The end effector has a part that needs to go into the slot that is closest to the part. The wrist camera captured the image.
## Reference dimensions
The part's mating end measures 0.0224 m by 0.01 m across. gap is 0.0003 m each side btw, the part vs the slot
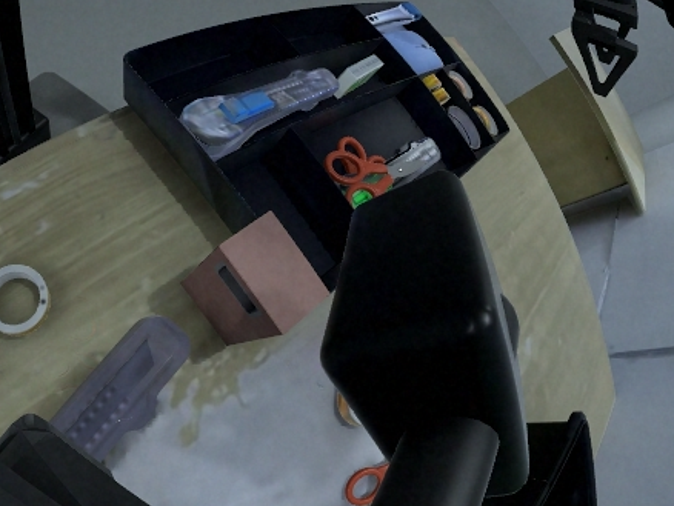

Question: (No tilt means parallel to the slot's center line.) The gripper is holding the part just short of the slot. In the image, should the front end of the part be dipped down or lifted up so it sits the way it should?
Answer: down
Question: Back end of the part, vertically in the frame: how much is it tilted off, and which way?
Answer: 11.0°, down
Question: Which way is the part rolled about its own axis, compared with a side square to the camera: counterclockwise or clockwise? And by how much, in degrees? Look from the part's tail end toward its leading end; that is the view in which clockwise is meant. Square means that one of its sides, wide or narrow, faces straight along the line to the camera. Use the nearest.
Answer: Clockwise, 20.3 degrees
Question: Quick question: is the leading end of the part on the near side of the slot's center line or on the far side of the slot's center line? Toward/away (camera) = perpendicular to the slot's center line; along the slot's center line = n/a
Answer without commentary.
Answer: Near side
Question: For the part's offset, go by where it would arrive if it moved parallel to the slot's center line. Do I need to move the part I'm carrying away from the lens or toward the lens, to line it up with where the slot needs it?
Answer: I need to move it away from the lens.
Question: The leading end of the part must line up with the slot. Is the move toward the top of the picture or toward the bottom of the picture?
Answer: Down
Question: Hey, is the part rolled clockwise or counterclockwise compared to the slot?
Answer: Clockwise
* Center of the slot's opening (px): (237, 290)
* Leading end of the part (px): (174, 326)
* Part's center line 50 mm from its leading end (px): (86, 428)
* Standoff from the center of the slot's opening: 3.25 cm
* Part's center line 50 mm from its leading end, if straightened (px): (68, 409)
